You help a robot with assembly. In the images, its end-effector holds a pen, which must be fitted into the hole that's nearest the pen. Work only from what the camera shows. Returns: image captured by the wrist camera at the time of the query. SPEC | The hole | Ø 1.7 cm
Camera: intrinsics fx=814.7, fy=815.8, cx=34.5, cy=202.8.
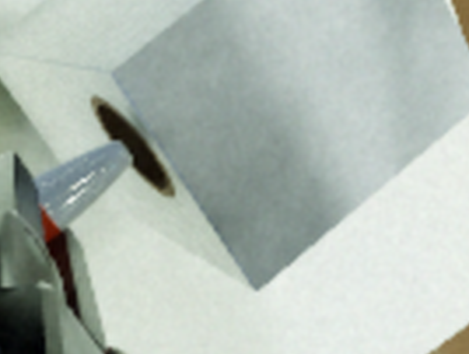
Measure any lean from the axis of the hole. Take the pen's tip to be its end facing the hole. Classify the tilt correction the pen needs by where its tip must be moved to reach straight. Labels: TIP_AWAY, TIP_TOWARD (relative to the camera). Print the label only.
TIP_AWAY
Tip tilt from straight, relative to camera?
11° toward the camera.
